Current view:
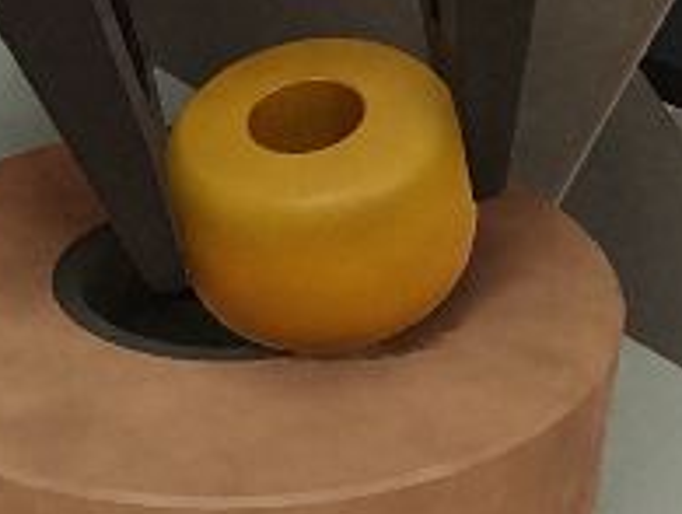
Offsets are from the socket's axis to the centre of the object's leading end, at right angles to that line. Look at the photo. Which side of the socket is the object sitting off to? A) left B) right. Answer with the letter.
B

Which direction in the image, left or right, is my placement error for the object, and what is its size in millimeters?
Right, 11 mm

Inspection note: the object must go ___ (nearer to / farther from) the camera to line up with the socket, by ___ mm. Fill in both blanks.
Farther from, 5 mm

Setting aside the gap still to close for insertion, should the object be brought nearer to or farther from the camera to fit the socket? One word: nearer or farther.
farther

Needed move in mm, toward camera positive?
-5 mm

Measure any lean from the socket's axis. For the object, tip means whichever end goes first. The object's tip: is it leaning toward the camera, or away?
away

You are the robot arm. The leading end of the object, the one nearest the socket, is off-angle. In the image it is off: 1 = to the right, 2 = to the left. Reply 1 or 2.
1
